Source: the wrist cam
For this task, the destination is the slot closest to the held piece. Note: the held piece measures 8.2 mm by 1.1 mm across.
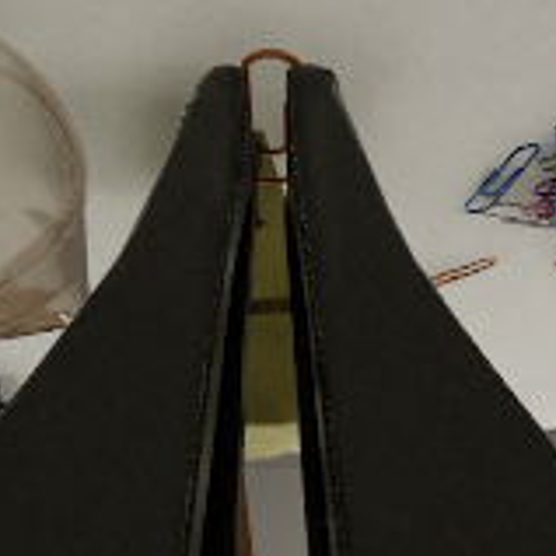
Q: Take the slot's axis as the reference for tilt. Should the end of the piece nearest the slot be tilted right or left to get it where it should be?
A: left
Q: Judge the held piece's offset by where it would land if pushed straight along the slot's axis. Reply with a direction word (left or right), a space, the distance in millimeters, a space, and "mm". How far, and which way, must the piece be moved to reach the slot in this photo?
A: right 4 mm
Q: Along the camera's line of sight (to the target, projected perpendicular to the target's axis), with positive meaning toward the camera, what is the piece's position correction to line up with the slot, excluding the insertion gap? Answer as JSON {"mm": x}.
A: {"mm": 5}
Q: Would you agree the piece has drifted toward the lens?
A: No
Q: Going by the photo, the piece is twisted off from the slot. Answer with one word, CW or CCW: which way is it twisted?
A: CW
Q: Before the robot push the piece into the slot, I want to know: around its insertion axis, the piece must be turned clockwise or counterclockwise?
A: Counterclockwise
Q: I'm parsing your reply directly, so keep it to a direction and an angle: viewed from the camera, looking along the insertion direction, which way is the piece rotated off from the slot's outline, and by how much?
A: clockwise 10°
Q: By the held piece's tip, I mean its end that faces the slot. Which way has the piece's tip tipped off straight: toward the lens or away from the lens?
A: Away from the lens, by 2°.
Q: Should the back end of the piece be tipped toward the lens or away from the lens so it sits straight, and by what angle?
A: Away from the lens, 2°
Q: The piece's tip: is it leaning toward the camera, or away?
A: away
